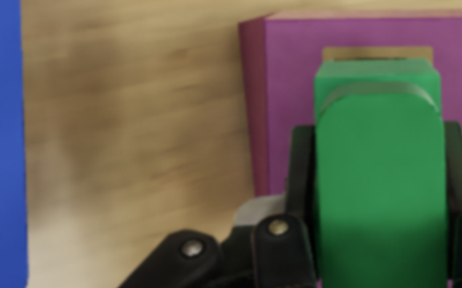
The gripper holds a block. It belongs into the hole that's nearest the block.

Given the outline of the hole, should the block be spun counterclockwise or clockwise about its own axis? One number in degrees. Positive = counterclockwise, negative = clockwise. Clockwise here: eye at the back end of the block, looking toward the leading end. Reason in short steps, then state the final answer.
Across its leading end, its midline runs from (325, 166) to (430, 163)
Matched to the hole, that would run from (325, 164) to (430, 164)
So it's rolled about 1° counterclockwise
=> -1
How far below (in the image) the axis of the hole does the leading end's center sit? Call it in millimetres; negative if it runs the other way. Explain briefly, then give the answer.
Leading end at (377, 164), hole at (378, 154)
Gap along the axis ≈ 24.7 mm
Pushed straight in, it lands at (376, 145)
Its miss has a component of 8.7 px toward the top of the picture
Scale that way ≈ 2.96 px/mm
Offset = 8.7 / 2.96 = 2.9 mm
=> -2.9
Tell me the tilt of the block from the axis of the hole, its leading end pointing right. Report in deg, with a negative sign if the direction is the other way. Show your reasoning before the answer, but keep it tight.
Leading end at (377, 164)
50 mm back along its center line: (381, 216)
If it were straight, that would be at (379, 220)
The difference has a component of 1.9 px right
At about 4.33 px/mm, that's 1.9 / 4.33 = 0.4 mm
Its back end leans asin(0.4 / 50) = 0° that way
=> 0
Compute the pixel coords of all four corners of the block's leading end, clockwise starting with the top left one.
(321, 61), (427, 57), (433, 266), (329, 268)
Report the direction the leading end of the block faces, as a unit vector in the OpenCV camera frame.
[0.05, -0.09, 0.99]
